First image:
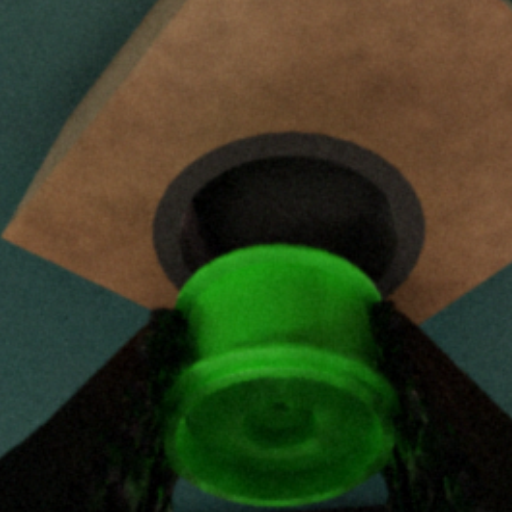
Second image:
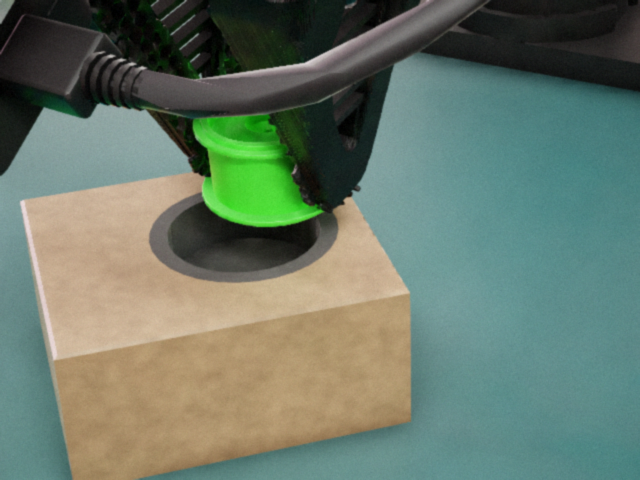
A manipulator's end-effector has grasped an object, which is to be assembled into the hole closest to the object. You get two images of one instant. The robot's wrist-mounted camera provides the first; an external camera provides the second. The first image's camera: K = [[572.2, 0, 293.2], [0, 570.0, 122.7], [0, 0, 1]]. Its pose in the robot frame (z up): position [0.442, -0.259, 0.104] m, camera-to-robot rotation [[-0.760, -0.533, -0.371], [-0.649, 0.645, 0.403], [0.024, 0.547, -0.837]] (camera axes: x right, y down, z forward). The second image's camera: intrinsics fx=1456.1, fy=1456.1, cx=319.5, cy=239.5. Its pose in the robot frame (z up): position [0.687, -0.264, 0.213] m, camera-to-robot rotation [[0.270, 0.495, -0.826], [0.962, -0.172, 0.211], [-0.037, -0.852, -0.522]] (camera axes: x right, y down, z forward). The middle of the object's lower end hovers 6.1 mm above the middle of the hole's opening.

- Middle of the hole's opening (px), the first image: (289, 243)
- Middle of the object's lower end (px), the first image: (279, 316)
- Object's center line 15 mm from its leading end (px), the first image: (279, 398)
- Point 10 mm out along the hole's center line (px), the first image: (290, 291)
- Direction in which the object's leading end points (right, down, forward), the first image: [-0.03, -0.49, 0.87]
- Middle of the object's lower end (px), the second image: (275, 190)
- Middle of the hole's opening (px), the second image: (243, 230)
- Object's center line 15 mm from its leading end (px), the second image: (269, 136)
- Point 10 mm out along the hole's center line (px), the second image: (241, 193)
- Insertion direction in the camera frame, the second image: [0.04, 0.85, 0.52]
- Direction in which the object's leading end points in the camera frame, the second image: [0.08, 0.82, 0.57]
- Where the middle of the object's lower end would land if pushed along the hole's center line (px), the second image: (276, 212)
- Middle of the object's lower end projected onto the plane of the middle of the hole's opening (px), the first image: (279, 287)
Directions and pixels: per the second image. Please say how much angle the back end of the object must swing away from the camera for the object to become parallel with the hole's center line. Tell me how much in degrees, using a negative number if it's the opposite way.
3
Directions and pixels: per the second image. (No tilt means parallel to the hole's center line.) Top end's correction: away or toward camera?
away
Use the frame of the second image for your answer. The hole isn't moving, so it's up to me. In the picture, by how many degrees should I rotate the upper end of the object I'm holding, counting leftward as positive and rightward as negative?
-2°
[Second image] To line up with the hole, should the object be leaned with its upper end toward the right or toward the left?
Its upper end should be leaned toward the right.
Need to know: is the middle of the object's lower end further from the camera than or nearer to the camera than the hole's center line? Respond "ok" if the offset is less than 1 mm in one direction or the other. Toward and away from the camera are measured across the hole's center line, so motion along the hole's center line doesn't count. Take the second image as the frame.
Further
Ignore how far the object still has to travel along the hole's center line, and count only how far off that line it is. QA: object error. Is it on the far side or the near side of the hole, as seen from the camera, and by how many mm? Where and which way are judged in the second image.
Far side, 7.3 mm
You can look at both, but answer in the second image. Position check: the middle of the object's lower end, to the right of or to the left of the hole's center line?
Right
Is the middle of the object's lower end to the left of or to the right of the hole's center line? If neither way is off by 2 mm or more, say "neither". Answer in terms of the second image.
Right
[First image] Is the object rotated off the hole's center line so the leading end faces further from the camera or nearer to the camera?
Further
